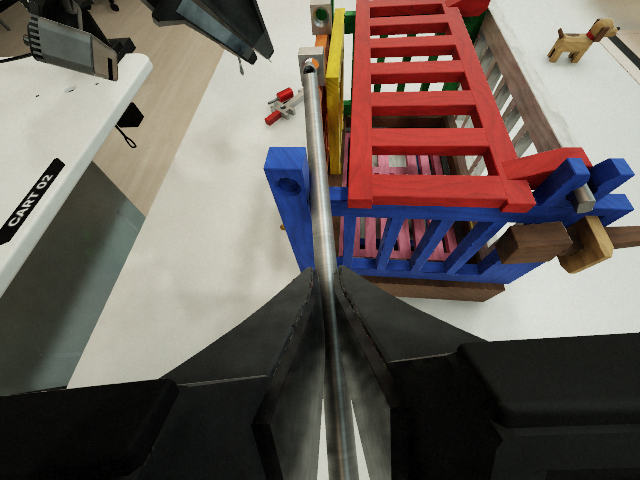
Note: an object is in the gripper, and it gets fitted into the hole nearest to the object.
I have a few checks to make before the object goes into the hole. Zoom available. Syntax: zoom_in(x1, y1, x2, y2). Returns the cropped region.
zoom_in(260, 10, 360, 110)
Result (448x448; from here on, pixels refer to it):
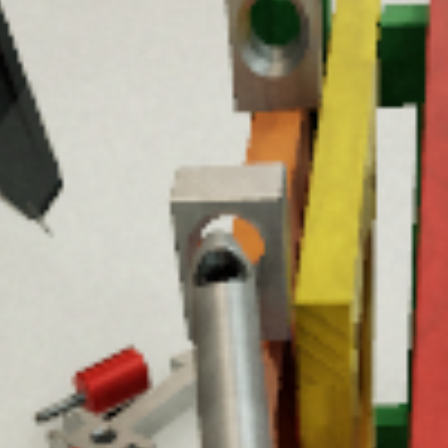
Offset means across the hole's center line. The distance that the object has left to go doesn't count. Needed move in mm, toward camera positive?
-3 mm
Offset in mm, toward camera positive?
3 mm
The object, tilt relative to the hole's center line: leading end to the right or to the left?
Left
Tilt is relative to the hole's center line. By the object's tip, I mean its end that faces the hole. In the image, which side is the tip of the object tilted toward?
Left
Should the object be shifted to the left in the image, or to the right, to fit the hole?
It should be shifted to the right.
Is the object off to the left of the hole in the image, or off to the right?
It's off to the left.
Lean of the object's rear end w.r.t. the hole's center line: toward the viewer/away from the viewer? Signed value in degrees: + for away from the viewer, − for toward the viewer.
2
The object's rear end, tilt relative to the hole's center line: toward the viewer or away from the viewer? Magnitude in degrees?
Away, 2 degrees
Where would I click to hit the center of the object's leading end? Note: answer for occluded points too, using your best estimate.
(219, 247)
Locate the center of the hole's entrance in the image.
(230, 259)
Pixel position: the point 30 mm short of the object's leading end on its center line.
(233, 411)
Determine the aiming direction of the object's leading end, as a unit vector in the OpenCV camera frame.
[-0.07, -0.91, 0.42]
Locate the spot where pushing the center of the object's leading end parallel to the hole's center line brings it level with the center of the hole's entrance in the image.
(222, 230)
